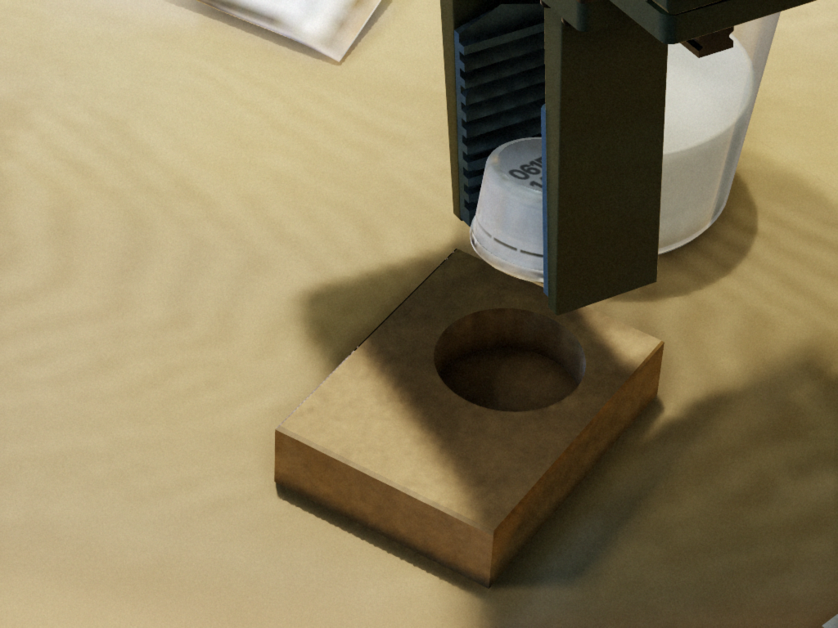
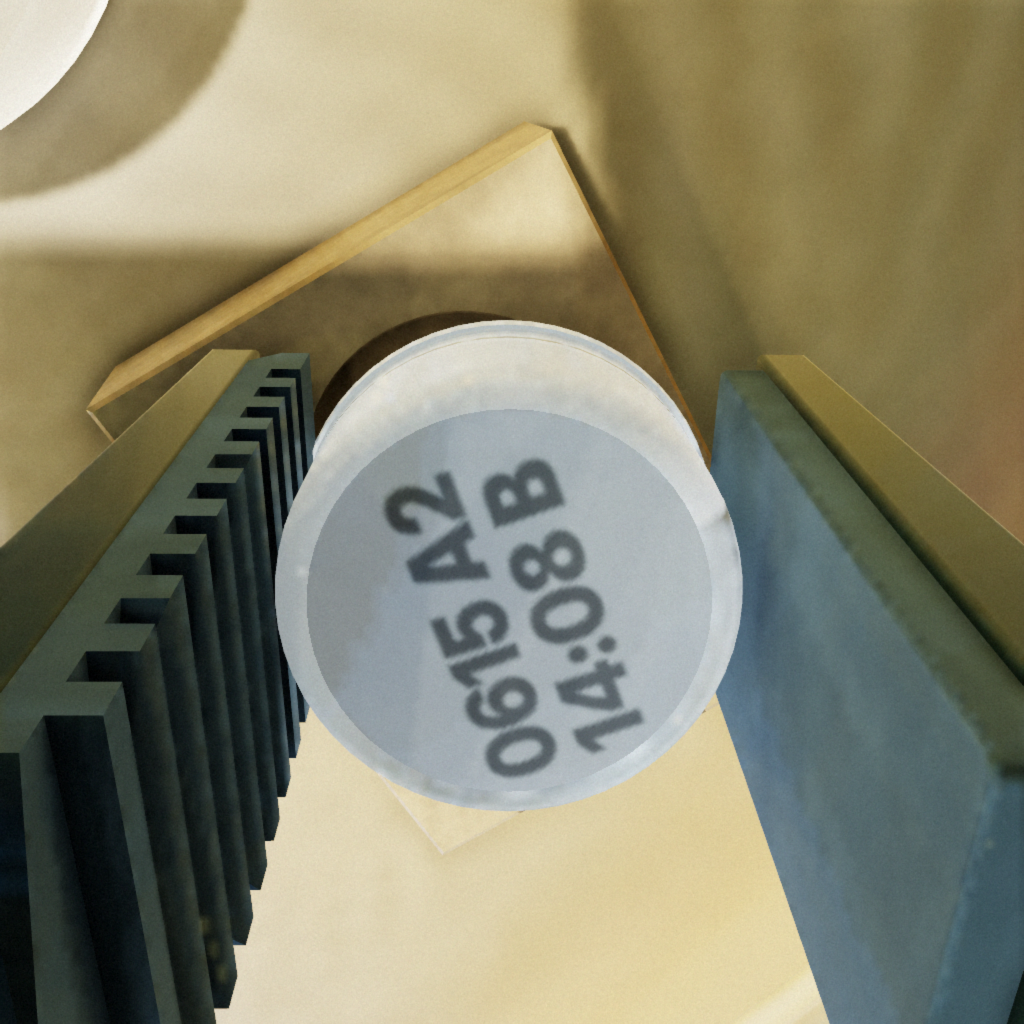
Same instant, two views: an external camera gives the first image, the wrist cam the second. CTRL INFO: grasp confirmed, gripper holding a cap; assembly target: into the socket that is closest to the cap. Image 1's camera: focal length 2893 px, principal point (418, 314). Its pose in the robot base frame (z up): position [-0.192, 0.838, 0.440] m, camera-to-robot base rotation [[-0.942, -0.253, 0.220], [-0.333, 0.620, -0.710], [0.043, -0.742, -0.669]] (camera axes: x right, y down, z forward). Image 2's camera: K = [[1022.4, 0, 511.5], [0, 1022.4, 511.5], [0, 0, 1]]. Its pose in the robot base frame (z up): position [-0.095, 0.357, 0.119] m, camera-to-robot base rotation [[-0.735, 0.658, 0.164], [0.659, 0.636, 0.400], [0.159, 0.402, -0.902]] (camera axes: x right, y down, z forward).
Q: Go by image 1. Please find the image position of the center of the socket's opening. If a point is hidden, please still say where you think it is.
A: (509, 359)
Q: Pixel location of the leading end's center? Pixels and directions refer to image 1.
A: (544, 248)
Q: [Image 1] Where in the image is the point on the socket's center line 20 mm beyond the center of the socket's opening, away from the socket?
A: (515, 289)
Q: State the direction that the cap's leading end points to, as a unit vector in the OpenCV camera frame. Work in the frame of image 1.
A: [-0.11, 0.86, 0.50]
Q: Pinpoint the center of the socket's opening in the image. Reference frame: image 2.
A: (460, 461)
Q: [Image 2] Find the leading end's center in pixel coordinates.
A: (506, 523)
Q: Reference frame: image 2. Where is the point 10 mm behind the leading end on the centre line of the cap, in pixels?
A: (507, 561)
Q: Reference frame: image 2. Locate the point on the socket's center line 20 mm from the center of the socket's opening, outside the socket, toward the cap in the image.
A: (485, 541)
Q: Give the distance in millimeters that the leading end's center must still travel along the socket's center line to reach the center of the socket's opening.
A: 29 mm
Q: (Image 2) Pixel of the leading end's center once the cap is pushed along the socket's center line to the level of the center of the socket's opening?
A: (463, 408)
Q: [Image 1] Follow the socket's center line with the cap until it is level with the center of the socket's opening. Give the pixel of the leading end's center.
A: (534, 351)
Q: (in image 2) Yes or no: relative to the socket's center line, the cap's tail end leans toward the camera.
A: Yes
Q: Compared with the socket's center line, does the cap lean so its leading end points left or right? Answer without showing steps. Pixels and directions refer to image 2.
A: Right
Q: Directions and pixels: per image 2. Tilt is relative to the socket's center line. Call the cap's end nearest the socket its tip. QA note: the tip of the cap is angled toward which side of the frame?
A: Right
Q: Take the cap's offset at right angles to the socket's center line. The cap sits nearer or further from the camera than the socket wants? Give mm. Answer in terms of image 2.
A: Nearer, 6 mm.
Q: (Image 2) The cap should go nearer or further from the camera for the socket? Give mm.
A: Further, 6 mm.
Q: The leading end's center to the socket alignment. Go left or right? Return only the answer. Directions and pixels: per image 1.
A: Left
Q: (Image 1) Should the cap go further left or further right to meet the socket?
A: left
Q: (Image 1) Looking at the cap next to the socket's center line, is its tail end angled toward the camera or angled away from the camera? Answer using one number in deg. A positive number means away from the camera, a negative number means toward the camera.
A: 12
